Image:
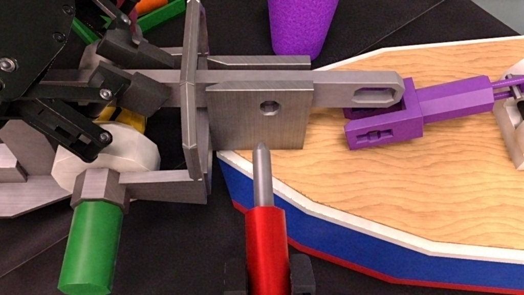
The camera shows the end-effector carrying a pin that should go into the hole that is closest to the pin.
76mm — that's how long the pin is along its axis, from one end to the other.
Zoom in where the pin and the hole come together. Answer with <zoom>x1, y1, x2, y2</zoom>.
<zoom>190, 60, 340, 210</zoom>
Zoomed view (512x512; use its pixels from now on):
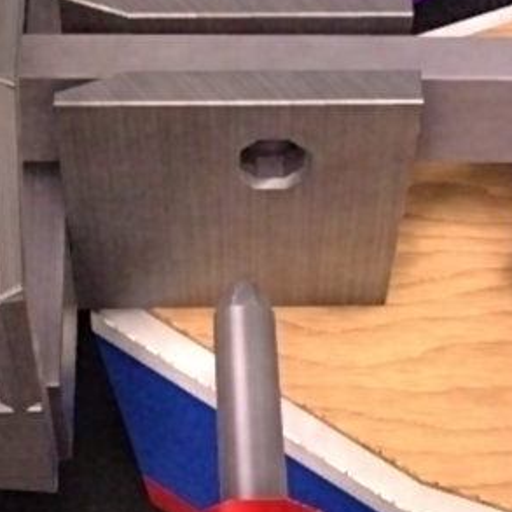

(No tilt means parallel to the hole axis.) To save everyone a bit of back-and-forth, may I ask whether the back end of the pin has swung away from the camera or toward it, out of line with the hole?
Away

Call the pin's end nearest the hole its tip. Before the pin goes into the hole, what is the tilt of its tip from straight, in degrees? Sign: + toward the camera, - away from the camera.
+2°

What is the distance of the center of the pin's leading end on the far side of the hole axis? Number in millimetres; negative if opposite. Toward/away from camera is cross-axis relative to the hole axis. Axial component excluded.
-3.1

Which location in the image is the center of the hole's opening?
(272, 163)

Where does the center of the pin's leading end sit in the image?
(241, 287)

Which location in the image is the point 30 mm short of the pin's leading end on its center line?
(253, 498)

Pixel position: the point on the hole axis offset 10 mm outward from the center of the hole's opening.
(275, 221)

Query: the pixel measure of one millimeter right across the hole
7.1

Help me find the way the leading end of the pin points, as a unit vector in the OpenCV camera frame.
[-0.05, -0.86, 0.51]

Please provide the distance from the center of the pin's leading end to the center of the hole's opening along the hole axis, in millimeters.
22.7 mm

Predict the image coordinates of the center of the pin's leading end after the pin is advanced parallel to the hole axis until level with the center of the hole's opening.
(238, 151)
